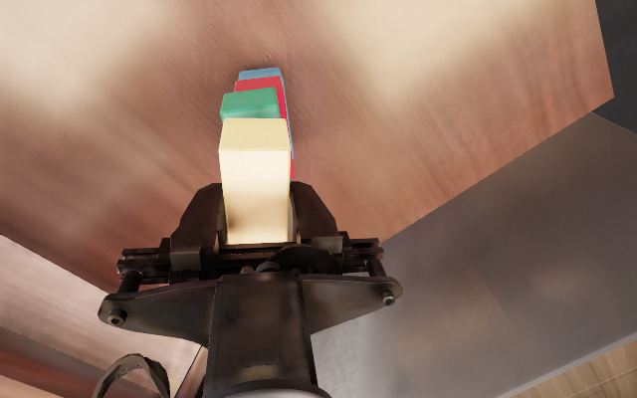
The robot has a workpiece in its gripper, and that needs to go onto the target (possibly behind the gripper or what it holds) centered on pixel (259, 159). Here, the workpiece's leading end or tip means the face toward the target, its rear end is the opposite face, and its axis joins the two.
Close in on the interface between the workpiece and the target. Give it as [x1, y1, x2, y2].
[150, 60, 330, 240]
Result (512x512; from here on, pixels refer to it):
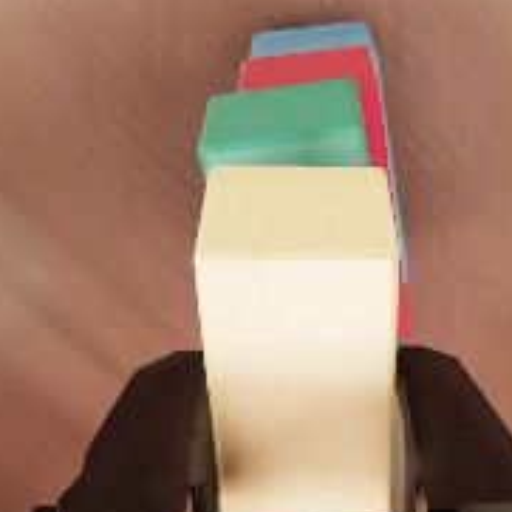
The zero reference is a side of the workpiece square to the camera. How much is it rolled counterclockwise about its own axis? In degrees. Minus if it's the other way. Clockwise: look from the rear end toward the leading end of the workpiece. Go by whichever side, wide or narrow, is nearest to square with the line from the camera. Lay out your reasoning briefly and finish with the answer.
Across its leading end, its midline runs from [221, 322] to [381, 320]
Square to the camera, that would run from [221, 323] to [381, 319]
So it's rolled about 0°
Final answer: 0
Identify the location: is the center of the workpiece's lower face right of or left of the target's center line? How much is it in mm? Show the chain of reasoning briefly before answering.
Leading end at [302, 321], target at [311, 283]
Gap along the axis ≈ 15.3 mm
Pushed straight on, it lands at [301, 281]
Its miss has a component of 9.1 px left
Scale that way ≈ 5.27 px/mm
Offset = 9.1 / 5.27 = 1.7 mm
Final answer: left, 1.7 mm
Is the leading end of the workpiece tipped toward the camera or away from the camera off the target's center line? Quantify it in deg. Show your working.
If it were straight, the workpiece would be seen about 30° from end-on
It's seen about 34° from end-on
Its rear end leans 34 - 30 = 4° away from the camera, so its leading end points toward the camera
Final answer: toward, 4°
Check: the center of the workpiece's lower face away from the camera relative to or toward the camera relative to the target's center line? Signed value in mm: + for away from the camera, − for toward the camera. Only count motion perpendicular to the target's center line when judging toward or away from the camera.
-0.6
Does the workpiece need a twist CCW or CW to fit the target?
It needs a 9° twist CCW.
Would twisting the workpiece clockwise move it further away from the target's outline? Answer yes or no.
Yes
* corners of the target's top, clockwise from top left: [194, 147], [364, 123], [408, 397], [265, 420]
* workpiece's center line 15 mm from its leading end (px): [304, 371]
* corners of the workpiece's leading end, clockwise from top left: [208, 164], [385, 165], [377, 447], [232, 452]
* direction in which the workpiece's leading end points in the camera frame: [-0.15, -0.61, 0.78]
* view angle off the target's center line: 28°
